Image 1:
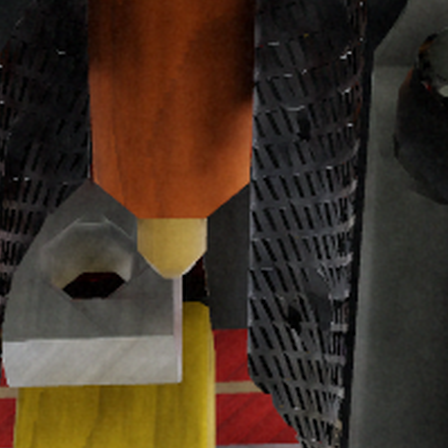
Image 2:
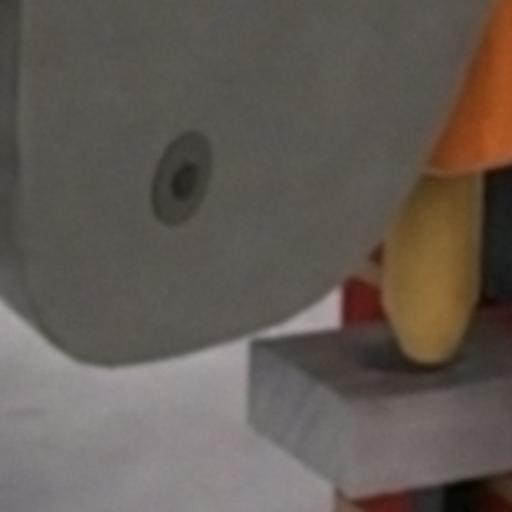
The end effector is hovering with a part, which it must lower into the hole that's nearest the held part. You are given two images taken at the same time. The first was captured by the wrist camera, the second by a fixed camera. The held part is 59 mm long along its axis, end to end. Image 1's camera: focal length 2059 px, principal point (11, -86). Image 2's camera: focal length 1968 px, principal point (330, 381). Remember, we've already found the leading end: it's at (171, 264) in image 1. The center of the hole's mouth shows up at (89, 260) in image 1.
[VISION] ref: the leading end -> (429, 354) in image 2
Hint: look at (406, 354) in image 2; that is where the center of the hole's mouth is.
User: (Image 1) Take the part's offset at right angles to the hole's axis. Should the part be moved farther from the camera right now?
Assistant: Yes
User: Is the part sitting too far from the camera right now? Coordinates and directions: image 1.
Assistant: No
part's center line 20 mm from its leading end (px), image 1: (171, 126)
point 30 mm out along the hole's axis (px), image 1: (49, 29)
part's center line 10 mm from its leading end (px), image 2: (432, 216)
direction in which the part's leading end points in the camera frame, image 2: [0.00, 0.90, 0.43]
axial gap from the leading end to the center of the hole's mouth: 2.7 mm
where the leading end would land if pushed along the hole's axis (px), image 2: (427, 391)
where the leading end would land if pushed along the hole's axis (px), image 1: (174, 284)
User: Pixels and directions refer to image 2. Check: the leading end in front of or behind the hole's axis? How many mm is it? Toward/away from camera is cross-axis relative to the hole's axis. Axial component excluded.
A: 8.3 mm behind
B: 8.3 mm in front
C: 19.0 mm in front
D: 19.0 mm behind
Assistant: B
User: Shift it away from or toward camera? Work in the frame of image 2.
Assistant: Away
